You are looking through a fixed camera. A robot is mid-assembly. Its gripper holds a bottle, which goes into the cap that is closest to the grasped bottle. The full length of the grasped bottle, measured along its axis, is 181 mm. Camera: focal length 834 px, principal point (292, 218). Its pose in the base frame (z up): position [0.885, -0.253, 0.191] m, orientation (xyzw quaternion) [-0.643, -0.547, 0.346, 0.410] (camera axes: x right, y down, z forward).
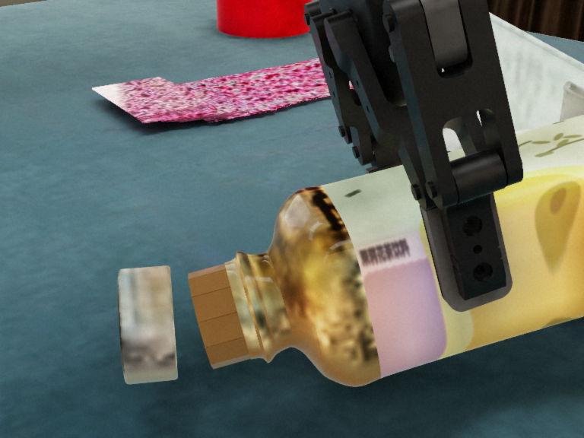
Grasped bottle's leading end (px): (200, 321)
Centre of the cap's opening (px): (174, 322)
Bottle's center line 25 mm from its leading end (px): (268, 302)
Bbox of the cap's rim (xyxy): [170, 271, 177, 373]
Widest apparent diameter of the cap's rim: 102 px
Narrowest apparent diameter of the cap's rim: 0 px
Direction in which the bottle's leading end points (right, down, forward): [-0.96, 0.27, -0.08]
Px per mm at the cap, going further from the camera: 0.0
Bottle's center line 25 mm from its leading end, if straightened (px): (269, 315)
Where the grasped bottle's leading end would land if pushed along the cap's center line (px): (174, 323)
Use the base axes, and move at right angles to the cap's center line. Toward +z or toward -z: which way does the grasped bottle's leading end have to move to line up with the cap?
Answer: -z
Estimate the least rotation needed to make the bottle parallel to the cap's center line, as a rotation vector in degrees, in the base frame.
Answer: [-12, 0, -1]
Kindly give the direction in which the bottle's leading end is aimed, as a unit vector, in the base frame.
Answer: [0.03, -0.98, -0.21]
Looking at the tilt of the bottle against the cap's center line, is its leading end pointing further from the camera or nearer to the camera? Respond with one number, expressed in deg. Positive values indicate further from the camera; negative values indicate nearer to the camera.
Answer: 5.1
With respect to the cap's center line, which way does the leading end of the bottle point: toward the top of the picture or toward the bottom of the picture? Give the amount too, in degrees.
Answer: 10.9 degrees down
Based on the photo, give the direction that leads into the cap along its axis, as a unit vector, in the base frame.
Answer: [0.00, -1.00, 0.00]
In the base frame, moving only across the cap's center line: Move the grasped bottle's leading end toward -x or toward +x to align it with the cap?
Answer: -x
